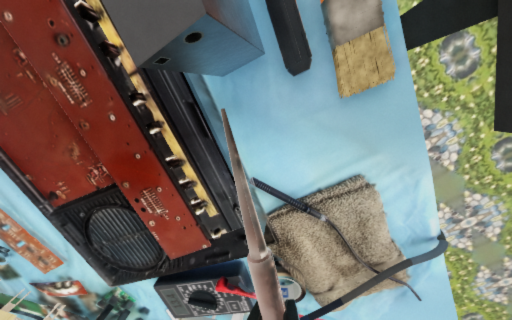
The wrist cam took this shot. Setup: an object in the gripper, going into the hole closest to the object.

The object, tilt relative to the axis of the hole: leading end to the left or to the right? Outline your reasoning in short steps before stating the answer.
Leading end at (222, 109)
50 mm back along its center line: (248, 213)
If it were straight, that would be at (261, 200)
The difference has a component of 15.6 px to the left
At about 2.0 px/mm, that's 15.6 / 2.0 = 7.8 mm
Its rear end leans asin(7.8 / 50) = 9° that way, so its leading end points to the right
So: right
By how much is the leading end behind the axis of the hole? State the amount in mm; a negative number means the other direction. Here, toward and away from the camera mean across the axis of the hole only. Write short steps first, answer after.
Leading end at (222, 109), hole at (193, 37)
Gap along the axis ≈ 28.2 mm
Pushed straight in, it lands at (193, 40)
Its miss has a component of 2.4 px away from the viewer
Scale that way ≈ 1.31 px/mm
Offset = 2.4 / 1.31 = 1.8 mm
So: 1.8
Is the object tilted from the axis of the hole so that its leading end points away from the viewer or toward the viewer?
away
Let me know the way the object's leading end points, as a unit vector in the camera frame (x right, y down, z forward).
[-0.23, -0.97, -0.08]
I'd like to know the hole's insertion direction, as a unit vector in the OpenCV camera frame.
[-0.36, -0.89, -0.27]
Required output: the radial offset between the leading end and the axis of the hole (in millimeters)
1.8
